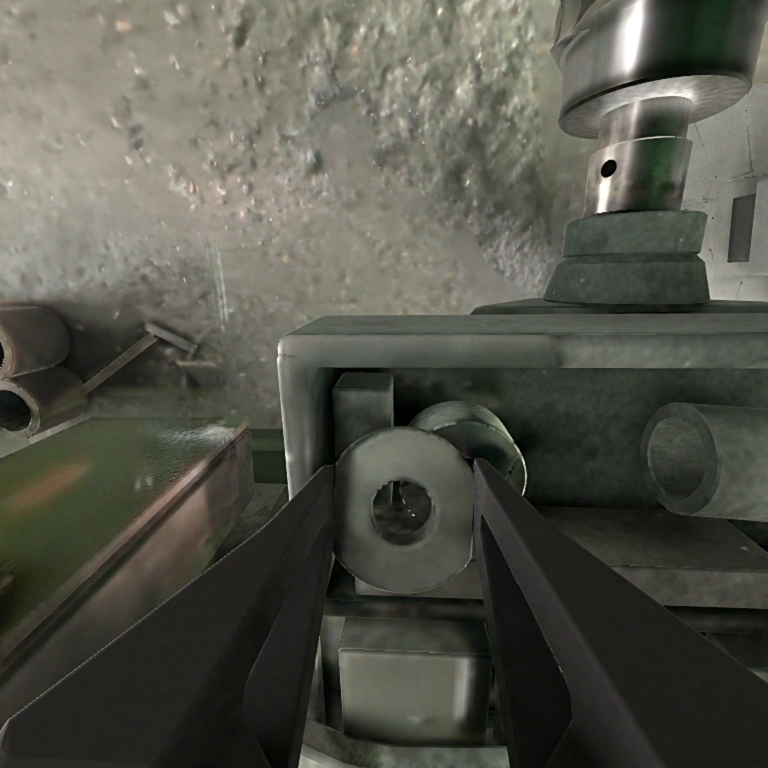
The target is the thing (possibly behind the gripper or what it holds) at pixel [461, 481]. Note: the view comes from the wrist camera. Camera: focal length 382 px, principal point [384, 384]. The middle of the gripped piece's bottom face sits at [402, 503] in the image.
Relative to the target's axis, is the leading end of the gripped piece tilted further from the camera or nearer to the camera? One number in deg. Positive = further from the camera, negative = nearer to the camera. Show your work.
Leading end at [402, 503]
10 mm back along its center line: [401, 515]
If it were straight, that would be at [401, 525]
The difference has a component of 8.5 px nearer to the camera
At about 3.2 px/mm, that's 8.5 / 3.2 = 2.7 mm
Its rear end leans asin(2.7 / 10) = 16° that way, so its leading end points further from the camera
=> 16
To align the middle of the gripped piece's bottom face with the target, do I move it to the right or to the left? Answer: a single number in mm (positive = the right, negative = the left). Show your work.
Leading end at [402, 503], target at [461, 481]
Gap along the axis ≈ 9.2 mm
Pushed straight on, it lands at [402, 487]
Its miss has a component of 59.7 px to the left
Scale that way ≈ 3.16 px/mm
Offset = 59.7 / 3.16 = 18.9 mm
=> 18.9
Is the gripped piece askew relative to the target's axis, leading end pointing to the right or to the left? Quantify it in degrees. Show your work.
Leading end at [402, 503]
10 mm back along its center line: [401, 515]
If it were straight, that would be at [401, 525]
The difference has a component of 1.3 px to the right
At about 3.68 px/mm, that's 1.3 / 3.68 = 0.4 mm
Its rear end leans asin(0.4 / 10) = 2° that way, so its leading end points to the left
=> Left, 2°
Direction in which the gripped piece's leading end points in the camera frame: [0.06, -0.01, 1.00]
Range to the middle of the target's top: 12.7 cm
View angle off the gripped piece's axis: 18°
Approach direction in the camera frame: [0.06, -0.28, 0.96]
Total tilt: 16°
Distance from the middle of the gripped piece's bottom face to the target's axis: 18.9 mm
